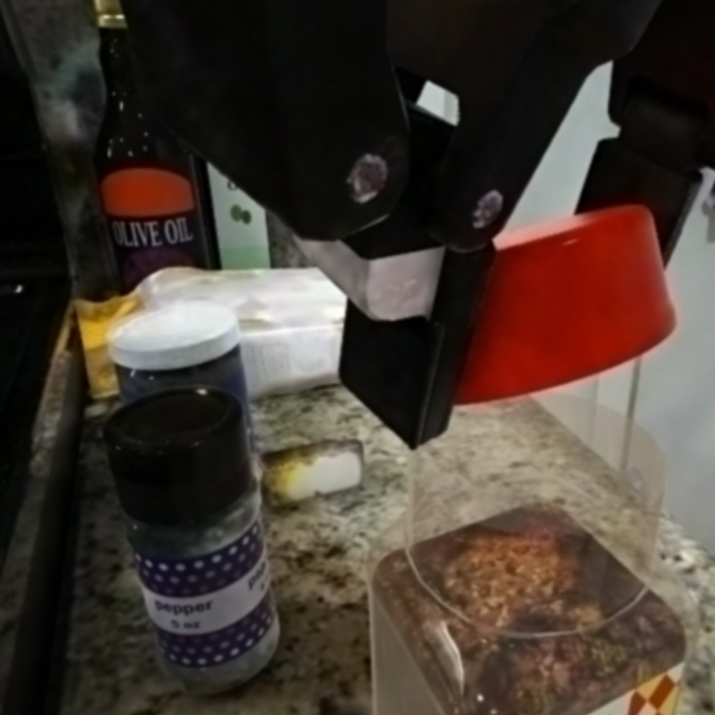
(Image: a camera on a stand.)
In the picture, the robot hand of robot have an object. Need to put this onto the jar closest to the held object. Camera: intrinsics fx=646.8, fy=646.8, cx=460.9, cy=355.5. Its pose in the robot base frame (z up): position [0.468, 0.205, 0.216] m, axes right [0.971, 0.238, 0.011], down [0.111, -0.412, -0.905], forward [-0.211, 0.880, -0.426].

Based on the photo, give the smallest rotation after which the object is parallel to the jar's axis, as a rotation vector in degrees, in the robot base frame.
[9, 18, 0]
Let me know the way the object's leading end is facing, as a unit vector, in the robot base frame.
[0.31, -0.15, -0.94]
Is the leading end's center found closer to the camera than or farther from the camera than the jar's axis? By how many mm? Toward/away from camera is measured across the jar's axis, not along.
Farther, 5.1 mm
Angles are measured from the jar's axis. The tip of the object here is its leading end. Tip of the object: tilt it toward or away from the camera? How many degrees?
Away, 11°
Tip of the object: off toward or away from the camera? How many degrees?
Toward, 11°
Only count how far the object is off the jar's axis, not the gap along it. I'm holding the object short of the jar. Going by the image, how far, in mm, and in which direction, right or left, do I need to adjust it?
3.1 mm, right
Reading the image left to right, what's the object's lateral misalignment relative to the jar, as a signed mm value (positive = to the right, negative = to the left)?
-3.1 mm
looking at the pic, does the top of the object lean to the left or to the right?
left
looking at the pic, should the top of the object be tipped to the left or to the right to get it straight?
right
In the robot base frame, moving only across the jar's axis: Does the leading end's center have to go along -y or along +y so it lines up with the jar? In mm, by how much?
-y, 4.7 mm
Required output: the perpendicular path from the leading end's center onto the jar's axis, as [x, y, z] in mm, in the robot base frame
[3.7, -4.7, 0.0]
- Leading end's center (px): (525, 352)
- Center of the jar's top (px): (534, 449)
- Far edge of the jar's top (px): (537, 388)
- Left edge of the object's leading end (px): (386, 383)
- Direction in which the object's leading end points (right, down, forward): [0.26, 0.94, 0.21]
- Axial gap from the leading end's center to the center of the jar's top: 18.6 mm
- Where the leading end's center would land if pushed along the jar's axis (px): (520, 434)
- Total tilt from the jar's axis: 20°
